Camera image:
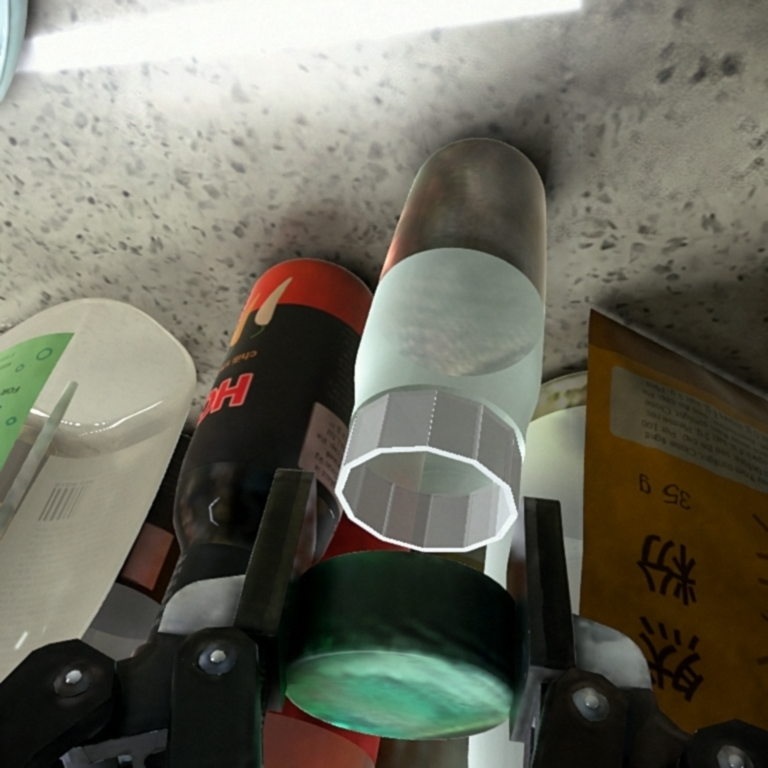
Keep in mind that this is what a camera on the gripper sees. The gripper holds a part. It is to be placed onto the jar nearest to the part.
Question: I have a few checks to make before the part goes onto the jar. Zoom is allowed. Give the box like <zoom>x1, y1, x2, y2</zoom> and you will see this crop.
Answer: <zoom>230, 358, 640, 768</zoom>
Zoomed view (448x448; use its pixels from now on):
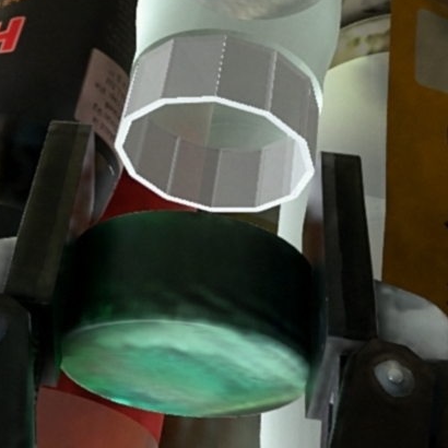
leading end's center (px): (190, 271)
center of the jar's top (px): (213, 158)
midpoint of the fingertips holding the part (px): (200, 168)
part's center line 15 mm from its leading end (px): (183, 359)
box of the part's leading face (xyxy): [70, 207, 313, 324]
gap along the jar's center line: 20 mm
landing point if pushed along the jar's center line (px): (207, 171)

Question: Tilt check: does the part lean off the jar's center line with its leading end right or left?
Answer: left

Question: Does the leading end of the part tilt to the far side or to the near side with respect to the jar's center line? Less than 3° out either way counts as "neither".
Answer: neither

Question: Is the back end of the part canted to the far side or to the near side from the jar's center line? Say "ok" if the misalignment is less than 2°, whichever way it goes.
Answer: ok

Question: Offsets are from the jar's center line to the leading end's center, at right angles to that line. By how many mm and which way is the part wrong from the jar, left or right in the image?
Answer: 1 mm left

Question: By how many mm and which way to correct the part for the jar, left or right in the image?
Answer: 1 mm right

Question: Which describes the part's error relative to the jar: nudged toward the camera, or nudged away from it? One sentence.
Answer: It's nudged away from the camera.

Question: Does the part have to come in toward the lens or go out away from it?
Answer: in

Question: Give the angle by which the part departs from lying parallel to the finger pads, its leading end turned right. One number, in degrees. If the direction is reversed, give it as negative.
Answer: 0
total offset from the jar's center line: 4 mm
